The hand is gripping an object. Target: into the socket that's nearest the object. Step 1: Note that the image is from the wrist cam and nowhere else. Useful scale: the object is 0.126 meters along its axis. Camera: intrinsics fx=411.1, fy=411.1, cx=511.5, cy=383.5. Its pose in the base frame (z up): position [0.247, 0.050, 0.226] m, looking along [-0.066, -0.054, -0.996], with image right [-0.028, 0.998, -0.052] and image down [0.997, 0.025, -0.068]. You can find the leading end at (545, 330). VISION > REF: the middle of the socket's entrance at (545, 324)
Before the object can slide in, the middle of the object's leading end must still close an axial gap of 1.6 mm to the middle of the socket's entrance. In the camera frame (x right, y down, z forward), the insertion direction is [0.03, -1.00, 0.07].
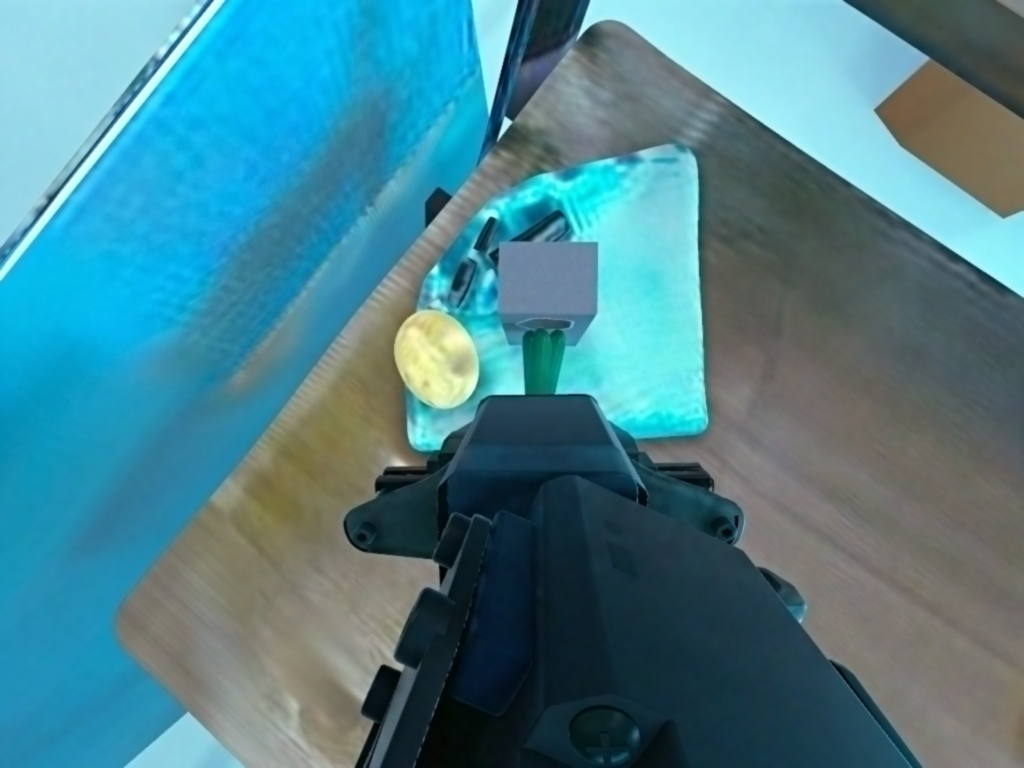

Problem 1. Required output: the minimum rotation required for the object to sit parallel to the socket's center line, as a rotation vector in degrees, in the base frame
[0, 0, 1]

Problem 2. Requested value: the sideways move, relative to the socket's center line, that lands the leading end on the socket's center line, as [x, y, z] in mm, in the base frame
[0.0, 0.0, 2.7]

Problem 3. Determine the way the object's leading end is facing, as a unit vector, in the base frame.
[-1.00, 0.02, 0.00]

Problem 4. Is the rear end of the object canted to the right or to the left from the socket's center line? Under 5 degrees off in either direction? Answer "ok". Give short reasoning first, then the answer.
Leading end at (545, 330)
20 mm back along its center line: (543, 380)
If it were straight, that would be at (544, 380)
The difference has a component of 1.2 px to the left
At about 2.53 px/mm, that's 1.2 / 2.53 = 0.5 mm
Its rear end leans asin(0.5 / 20) = 1° that way, so its leading end points to the right
Final answer: ok
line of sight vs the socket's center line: 78 degrees
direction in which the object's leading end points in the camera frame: [0.05, -1.00, 0.07]
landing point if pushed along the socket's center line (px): (545, 326)
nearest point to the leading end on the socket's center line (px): (545, 328)
